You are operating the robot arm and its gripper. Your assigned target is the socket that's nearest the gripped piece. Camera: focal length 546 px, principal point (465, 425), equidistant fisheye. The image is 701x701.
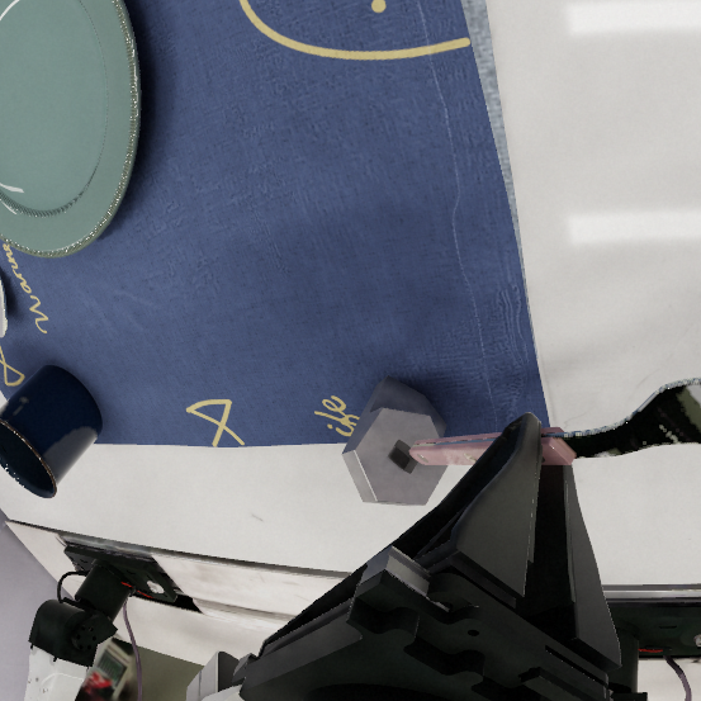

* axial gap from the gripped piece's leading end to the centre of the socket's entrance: 14.1 mm

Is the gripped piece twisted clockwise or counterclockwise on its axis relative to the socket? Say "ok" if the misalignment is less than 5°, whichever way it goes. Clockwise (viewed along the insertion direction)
ok
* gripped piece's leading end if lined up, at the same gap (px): (416, 453)
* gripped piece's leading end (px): (417, 452)

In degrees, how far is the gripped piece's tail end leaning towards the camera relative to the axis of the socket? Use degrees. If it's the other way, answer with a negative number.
5

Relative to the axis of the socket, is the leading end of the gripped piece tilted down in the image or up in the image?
up
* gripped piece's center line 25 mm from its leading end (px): (439, 451)
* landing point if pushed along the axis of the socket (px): (405, 455)
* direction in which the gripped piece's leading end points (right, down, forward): [-0.48, 0.06, 0.88]
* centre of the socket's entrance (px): (404, 456)
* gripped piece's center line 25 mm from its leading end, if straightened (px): (442, 446)
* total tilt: 7°
